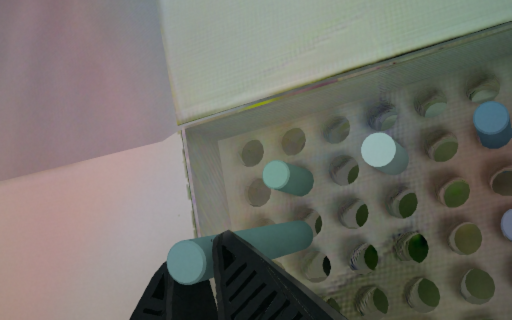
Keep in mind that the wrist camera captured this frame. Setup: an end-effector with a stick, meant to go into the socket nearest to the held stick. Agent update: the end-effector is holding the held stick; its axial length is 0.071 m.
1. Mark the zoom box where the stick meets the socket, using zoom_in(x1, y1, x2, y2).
zoom_in(230, 180, 340, 290)
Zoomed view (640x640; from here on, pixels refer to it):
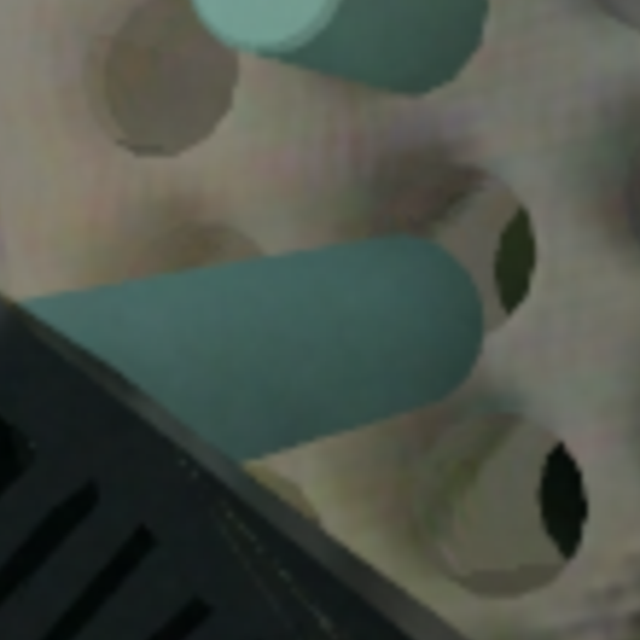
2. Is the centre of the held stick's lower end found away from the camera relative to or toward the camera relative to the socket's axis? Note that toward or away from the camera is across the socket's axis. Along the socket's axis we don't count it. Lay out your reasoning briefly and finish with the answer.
Leading end at x=400, y=322, socket at x=450, y=252
Gap along the axis ≈ 0.7 mm
Pushed straight in, it lands at x=405, y=322
Its miss has a component of 38.5 px away from the camera
Scale that way ≈ 19.21 px/mm
Offset = 38.5 / 19.21 = 2.0 mm
Answer: away
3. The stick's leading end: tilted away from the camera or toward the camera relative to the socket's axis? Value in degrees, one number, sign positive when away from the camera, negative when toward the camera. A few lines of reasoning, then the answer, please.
Leading end at x=400, y=322
30 mm back along its center line: x=192, y=372
If it were straight, that would be at x=151, y=302
The difference has a component of 46.0 px toward the camera
At about 22.2 px/mm, that's 46.0 / 22.2 = 2.1 mm
Its back end leans asin(2.1 / 30) = 4° that way, so its leading end points away from the camera
Answer: 4
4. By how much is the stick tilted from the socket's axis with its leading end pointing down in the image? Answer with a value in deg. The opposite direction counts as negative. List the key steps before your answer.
Leading end at x=400, y=322
30 mm back along its center line: x=192, y=372
If it were straight, that would be at x=151, y=302
The difference has a component of 64.2 px down in the image
At about 24.43 px/mm, that's 64.2 / 24.43 = 2.6 mm
Its back end leans asin(2.6 / 30) = 5° that way, so its leading end points up in the image
Answer: -5
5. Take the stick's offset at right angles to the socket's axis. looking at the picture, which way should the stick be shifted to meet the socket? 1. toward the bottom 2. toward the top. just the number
2
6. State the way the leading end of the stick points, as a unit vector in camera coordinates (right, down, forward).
[0.35, 0.05, 0.94]
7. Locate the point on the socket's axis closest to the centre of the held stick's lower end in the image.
x=445, y=252
